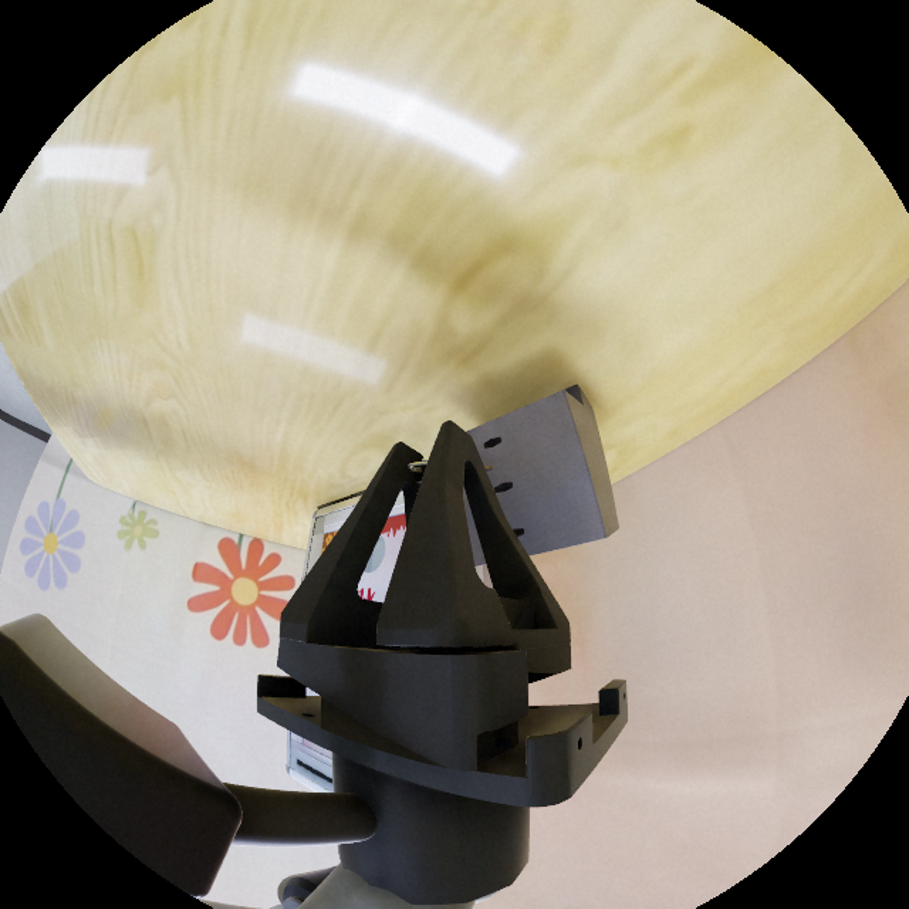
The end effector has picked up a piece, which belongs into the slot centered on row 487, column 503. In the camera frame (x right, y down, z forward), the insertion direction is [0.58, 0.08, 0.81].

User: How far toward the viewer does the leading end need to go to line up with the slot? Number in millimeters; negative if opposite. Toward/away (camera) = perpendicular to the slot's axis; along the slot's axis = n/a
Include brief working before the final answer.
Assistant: Leading end at x=491, y=468, slot at x=503, y=487
Gap along the axis ≈ 7.6 mm
Pushed straight in, it lands at x=498, y=469
Its miss has a component of 5.5 px away from the viewer
Scale that way ≈ 1.87 px/mm
Offset = 5.5 / 1.87 = 2.9 mm
So: 2.9

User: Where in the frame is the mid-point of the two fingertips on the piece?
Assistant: x=432, y=438

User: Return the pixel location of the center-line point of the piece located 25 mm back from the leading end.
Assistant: x=460, y=469

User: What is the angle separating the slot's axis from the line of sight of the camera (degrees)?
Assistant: 27

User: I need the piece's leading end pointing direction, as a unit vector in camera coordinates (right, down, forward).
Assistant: [0.57, 0.03, 0.82]

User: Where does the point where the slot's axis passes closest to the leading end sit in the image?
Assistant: x=495, y=487

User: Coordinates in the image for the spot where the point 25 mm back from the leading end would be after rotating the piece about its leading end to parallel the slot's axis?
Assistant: x=460, y=465
